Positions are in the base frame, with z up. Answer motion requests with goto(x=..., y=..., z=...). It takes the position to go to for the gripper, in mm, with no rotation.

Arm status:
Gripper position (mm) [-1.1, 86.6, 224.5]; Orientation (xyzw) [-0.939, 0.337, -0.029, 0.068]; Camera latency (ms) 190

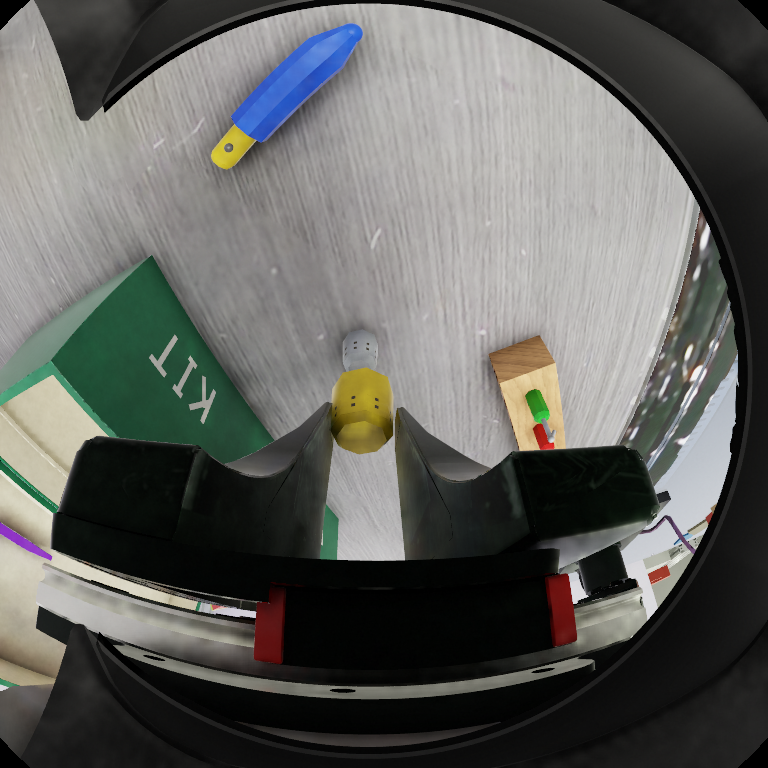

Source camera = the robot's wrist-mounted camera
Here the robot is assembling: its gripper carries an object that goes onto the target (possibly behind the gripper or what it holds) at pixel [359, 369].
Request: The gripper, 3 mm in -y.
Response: goto(x=-1.1, y=83.6, z=224.5)
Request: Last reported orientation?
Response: [-0.939, 0.337, -0.029, 0.068]
